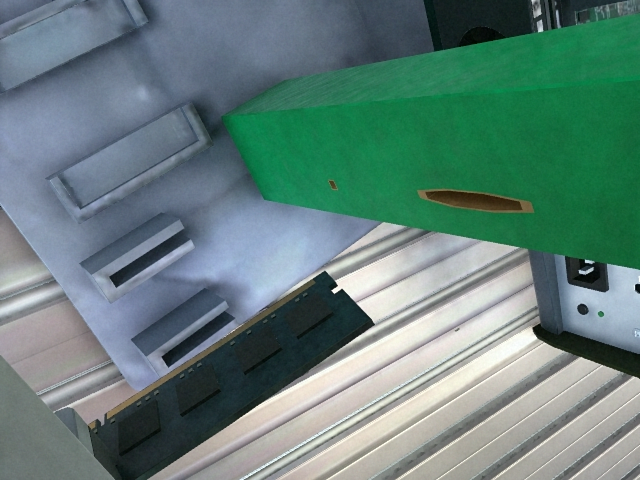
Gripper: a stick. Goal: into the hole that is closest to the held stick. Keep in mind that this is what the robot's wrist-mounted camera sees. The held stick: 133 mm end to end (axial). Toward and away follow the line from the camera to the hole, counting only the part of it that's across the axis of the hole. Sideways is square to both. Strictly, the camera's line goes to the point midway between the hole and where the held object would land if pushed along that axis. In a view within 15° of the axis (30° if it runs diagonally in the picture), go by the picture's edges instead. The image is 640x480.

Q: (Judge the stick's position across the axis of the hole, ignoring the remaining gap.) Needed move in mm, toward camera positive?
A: 2.5 mm

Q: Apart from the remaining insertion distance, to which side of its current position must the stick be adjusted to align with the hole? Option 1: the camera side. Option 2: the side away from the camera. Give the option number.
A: 1

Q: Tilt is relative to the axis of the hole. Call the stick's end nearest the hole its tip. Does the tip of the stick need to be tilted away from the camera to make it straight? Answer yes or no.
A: yes
